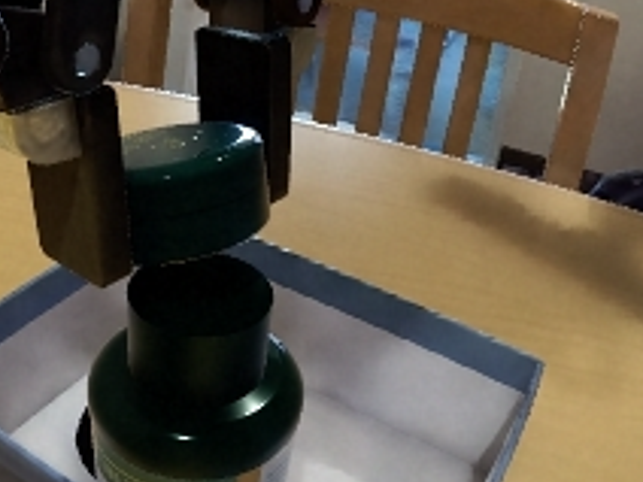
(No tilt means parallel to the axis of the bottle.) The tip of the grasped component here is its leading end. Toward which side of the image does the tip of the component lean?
Right

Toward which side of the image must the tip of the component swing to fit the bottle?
Left

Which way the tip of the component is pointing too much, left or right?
It points too much to the right.

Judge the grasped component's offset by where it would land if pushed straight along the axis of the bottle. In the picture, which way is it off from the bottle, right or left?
left

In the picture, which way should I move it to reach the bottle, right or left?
right

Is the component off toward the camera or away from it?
away

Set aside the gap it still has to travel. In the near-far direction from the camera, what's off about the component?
It's too far from the camera.

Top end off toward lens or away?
away

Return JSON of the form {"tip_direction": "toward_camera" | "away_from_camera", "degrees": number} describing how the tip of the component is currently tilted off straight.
{"tip_direction": "toward_camera", "degrees": 10}
